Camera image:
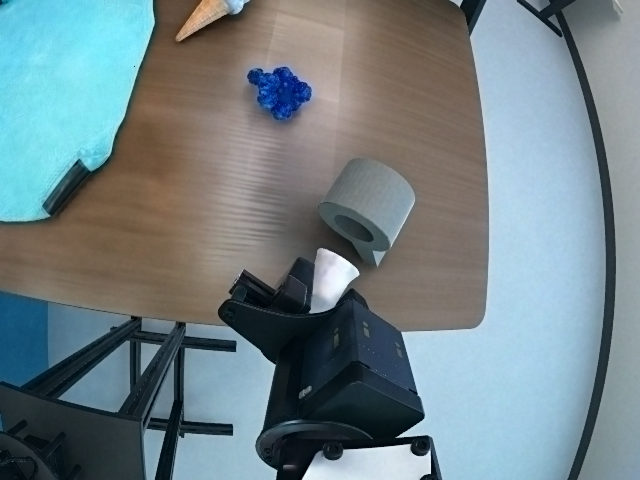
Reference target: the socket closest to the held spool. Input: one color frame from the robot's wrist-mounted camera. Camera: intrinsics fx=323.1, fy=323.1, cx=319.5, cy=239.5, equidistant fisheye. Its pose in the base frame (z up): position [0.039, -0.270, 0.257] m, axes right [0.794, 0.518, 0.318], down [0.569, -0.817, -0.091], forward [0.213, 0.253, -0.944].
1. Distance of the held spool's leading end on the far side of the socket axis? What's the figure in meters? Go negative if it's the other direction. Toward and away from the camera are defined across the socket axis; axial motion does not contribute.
-0.022
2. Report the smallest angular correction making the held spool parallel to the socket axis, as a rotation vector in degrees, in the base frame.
[-1, 0, 0]
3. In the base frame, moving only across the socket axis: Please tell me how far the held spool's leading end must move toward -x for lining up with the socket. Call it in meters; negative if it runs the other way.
-0.004
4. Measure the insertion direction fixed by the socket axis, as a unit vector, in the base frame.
[0.00, 1.00, 0.00]
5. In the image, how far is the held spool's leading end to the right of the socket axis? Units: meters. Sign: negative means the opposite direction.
0.003
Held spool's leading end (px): (338, 261)
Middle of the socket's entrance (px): (353, 228)
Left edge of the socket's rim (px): (333, 216)
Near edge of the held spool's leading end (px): (341, 256)
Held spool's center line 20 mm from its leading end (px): (321, 289)
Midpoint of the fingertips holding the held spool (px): (320, 293)
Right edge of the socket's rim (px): (372, 240)
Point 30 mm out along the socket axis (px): (331, 264)
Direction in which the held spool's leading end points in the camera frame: [0.53, -0.82, 0.24]
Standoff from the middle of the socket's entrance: 0.031 m
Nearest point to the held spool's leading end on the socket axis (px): (331, 265)
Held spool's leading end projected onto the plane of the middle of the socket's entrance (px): (363, 221)
